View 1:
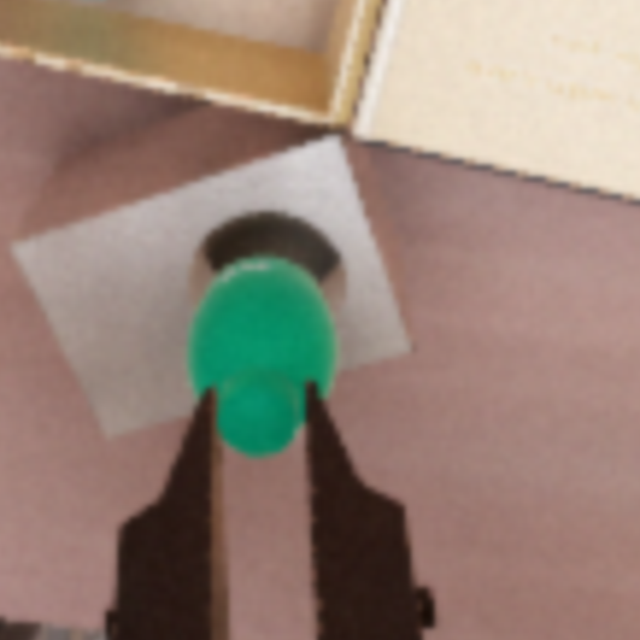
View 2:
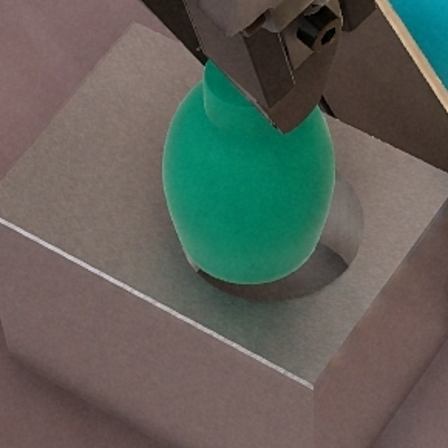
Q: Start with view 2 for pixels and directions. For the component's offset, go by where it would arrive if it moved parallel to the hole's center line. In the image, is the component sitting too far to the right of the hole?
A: No

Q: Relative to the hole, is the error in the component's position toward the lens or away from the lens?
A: Toward the lens

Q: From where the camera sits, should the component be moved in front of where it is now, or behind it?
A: behind
